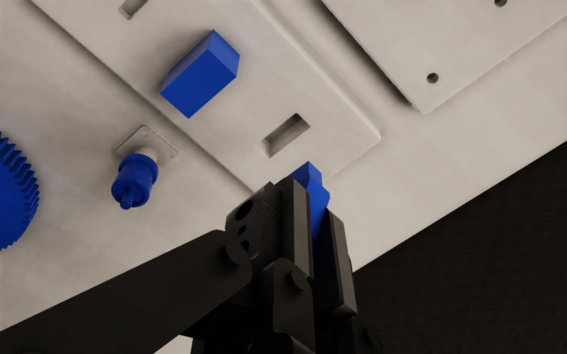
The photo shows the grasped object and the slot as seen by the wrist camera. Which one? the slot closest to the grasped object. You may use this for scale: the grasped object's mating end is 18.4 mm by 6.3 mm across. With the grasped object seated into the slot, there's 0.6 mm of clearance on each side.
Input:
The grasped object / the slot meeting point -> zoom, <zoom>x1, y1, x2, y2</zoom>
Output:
<zoom>190, 70, 350, 230</zoom>
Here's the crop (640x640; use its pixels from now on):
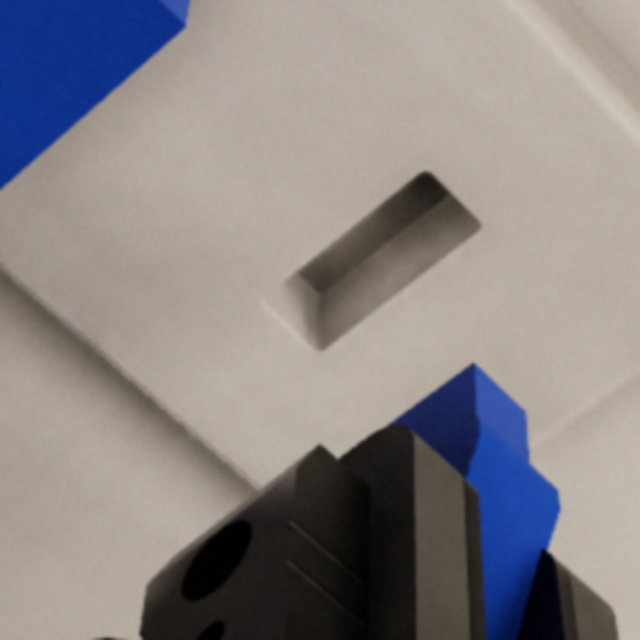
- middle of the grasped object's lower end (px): (411, 451)
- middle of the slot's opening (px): (370, 264)
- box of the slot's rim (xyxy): [260, 169, 483, 354]
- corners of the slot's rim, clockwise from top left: (260, 300), (425, 169), (483, 226), (318, 354)
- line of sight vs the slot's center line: 30.5 deg
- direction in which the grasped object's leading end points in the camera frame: [0.01, -0.58, 0.81]
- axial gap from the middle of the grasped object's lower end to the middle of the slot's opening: 25.6 mm
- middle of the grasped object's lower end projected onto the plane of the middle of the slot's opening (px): (407, 283)
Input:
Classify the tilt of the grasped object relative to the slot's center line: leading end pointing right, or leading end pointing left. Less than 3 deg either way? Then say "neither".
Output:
neither
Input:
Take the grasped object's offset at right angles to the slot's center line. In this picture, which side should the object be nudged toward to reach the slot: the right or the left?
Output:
It should be nudged toward the left.
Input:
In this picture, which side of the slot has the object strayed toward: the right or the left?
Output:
It has strayed toward the right.
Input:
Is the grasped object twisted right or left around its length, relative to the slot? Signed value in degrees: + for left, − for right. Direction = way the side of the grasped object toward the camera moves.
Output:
0.0
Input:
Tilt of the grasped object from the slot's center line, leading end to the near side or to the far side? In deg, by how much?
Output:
1.0 deg to the near side
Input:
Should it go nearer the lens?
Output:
Yes
